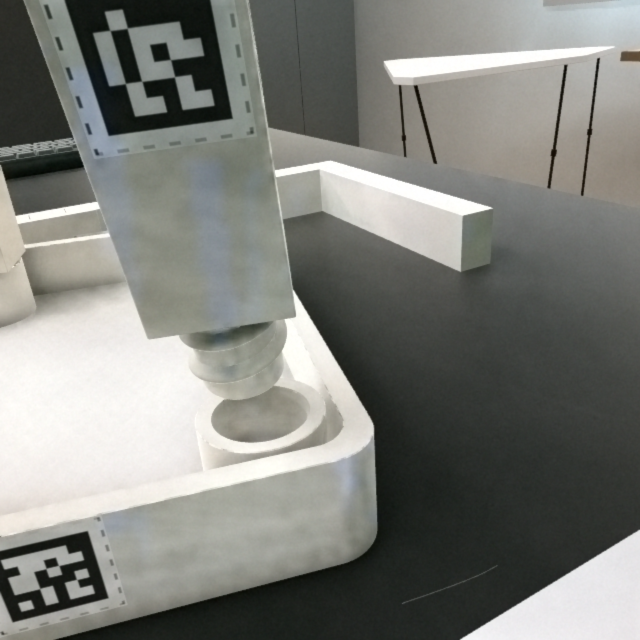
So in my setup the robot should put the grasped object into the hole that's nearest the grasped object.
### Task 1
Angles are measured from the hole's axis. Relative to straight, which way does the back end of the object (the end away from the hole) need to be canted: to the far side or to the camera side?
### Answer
Far side
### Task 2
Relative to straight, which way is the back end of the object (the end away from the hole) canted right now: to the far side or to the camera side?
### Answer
Camera side
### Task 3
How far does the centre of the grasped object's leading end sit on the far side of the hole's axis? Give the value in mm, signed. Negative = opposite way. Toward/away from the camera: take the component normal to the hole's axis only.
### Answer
2.4
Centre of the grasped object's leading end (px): [244, 372]
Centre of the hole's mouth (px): [260, 412]
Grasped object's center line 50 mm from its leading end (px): [198, 184]
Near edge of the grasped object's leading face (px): [248, 400]
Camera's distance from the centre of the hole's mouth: 15.3 cm
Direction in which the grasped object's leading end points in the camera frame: [0.10, 0.78, 0.62]
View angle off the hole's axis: 56 deg
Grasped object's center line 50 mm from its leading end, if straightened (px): [214, 165]
